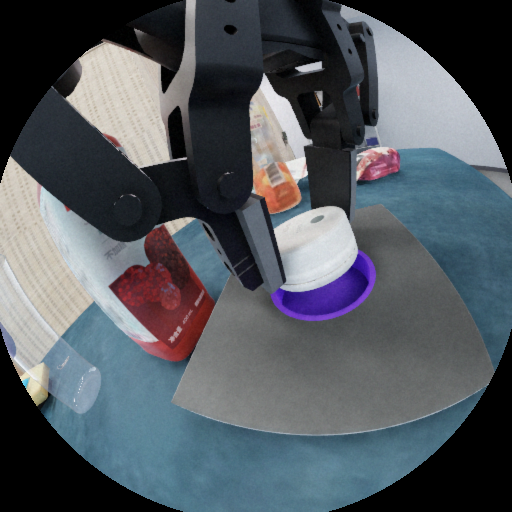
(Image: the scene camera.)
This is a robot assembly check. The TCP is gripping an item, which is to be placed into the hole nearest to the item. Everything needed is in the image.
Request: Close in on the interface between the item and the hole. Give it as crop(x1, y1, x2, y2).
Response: crop(230, 190, 410, 370)
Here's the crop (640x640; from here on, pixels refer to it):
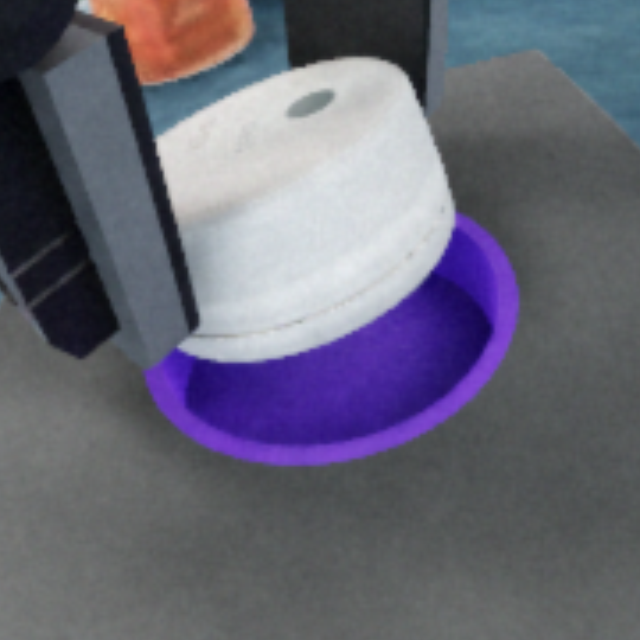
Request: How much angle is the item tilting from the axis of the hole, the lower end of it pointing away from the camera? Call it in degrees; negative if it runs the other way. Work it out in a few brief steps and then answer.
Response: Lower end at (301, 252)
10 mm back along its center line: (271, 185)
If it were straight, that would be at (282, 185)
The difference has a component of 4.7 px away from the camera
At about 4.1 px/mm, that's 4.7 / 4.1 = 1.1 mm
Its back end leans asin(1.1 / 10) = 6° that way, so its lower end points towards the camera
Answer: -6
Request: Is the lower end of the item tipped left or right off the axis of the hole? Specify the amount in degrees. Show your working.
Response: Lower end at (301, 252)
10 mm back along its center line: (271, 185)
If it were straight, that would be at (282, 185)
The difference has a component of 11.0 px left
At about 8.27 px/mm, that's 11.0 / 8.27 = 1.3 mm
Its back end leans asin(1.3 / 10) = 7° that way, so its lower end points right
Answer: right, 7°
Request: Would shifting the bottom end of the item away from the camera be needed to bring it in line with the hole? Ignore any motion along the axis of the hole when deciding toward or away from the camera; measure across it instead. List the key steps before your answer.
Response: Lower end at (301, 252), hole at (324, 303)
Gap along the axis ≈ 3.7 mm
Pushed straight in, it lands at (307, 274)
Its miss has a component of 32.1 px away from the camera
Scale that way ≈ 4.98 px/mm
Offset = 32.1 / 4.98 = 6.4 mm
Answer: no
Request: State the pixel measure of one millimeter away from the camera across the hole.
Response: 5.3
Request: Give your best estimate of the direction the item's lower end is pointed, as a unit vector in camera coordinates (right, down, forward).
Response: [0.49, 0.81, 0.32]
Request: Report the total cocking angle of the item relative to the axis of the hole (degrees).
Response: 10°
